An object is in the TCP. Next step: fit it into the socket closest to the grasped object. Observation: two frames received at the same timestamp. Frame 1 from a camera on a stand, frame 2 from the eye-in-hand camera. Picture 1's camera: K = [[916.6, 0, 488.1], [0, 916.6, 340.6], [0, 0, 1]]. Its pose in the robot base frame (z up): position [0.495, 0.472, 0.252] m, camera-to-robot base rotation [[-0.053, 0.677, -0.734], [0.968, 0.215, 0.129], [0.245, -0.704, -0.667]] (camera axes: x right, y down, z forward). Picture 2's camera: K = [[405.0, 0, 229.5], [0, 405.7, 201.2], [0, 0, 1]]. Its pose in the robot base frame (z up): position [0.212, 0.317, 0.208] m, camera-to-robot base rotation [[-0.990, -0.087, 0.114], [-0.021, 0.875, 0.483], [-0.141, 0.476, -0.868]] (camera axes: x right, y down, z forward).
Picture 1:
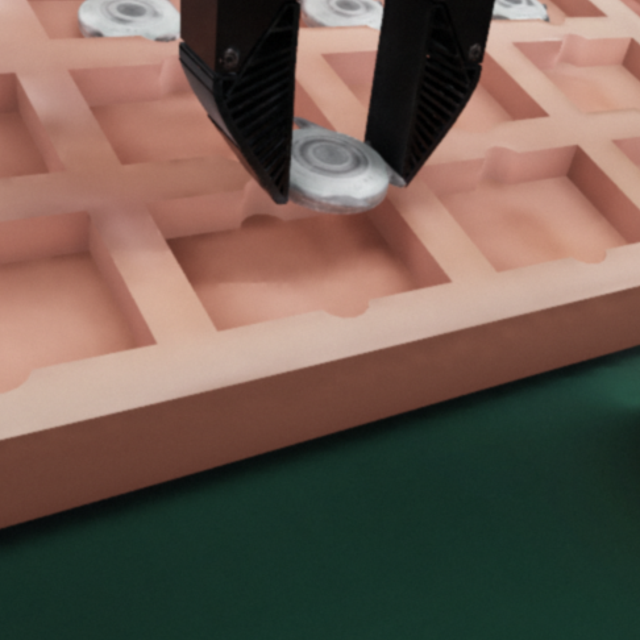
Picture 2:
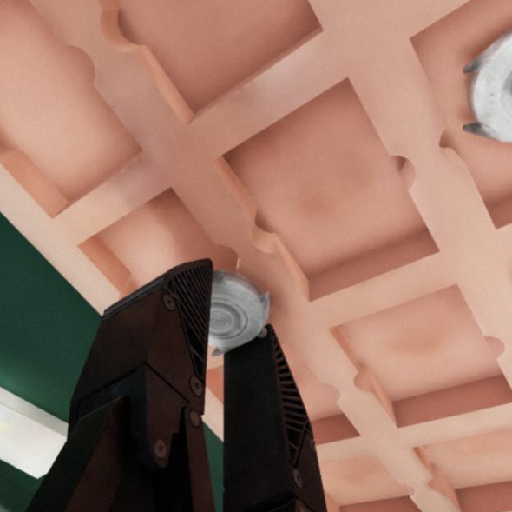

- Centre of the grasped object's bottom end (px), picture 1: x=325, y=180
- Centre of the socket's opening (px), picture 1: x=301, y=244
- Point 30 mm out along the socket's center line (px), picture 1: x=312, y=168
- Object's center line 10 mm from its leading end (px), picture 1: x=330, y=155
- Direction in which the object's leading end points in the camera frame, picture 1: [-0.28, 0.72, 0.63]
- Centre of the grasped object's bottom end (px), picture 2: x=221, y=303
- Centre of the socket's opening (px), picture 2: x=174, y=280
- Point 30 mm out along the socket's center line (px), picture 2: x=155, y=326
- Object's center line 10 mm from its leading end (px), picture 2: x=218, y=319
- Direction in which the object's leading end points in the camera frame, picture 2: [0.10, -0.51, 0.86]
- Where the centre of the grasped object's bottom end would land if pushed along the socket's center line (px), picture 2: x=224, y=289
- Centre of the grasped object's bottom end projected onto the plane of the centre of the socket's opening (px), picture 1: x=321, y=203

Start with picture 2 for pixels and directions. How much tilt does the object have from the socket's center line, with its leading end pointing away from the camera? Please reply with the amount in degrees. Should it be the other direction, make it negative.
-1

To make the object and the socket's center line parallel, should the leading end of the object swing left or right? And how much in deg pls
3 deg right

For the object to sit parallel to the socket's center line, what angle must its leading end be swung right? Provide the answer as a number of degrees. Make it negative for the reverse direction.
3

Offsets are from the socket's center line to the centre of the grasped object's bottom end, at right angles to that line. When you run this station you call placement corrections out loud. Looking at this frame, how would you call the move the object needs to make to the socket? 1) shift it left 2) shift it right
1

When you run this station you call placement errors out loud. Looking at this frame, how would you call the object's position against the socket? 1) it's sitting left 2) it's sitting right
2
